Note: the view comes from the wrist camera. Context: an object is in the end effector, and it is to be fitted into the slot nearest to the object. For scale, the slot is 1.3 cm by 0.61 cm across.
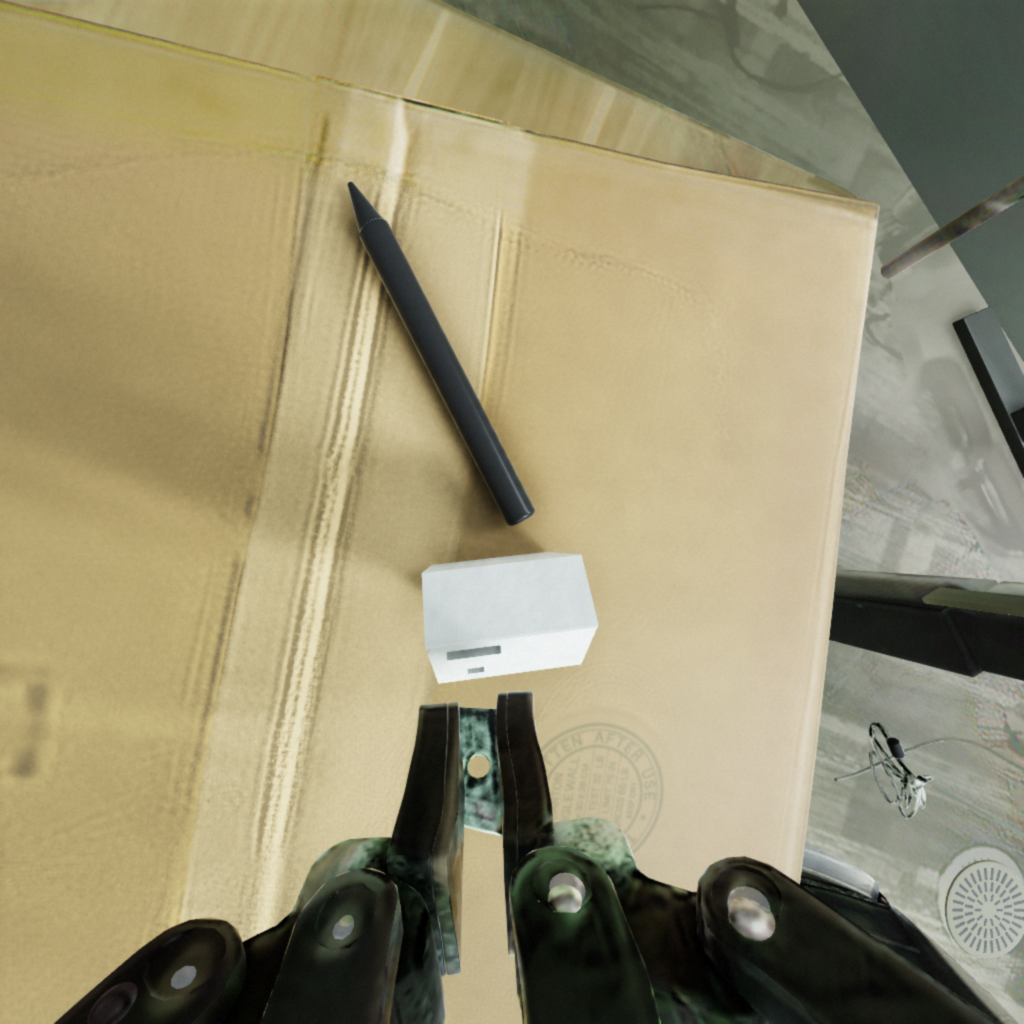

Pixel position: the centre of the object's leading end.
[476, 706]

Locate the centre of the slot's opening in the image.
[473, 652]

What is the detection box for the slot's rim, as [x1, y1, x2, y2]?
[445, 644, 500, 660]

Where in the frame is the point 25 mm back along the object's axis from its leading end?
[481, 835]

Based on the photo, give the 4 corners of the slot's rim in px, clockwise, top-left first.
[445, 652], [500, 644], [500, 653], [447, 660]

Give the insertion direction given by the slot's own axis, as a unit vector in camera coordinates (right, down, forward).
[-0.14, -0.83, 0.55]

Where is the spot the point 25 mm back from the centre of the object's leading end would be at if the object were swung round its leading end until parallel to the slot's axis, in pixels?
[489, 835]

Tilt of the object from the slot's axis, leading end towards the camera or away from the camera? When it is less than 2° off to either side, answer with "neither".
Away

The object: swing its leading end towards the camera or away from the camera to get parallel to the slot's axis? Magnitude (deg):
Towards, 5°

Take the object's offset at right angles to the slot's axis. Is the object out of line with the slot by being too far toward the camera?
No

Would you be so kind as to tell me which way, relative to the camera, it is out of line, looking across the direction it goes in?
Away from the camera

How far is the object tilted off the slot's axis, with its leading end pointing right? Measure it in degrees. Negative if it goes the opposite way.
4

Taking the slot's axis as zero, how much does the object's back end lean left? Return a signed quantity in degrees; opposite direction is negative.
4

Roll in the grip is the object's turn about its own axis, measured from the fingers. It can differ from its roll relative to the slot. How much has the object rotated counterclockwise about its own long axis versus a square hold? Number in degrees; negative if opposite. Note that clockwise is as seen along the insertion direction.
-1

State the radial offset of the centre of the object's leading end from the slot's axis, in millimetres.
1.9 mm

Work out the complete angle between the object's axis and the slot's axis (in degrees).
6°
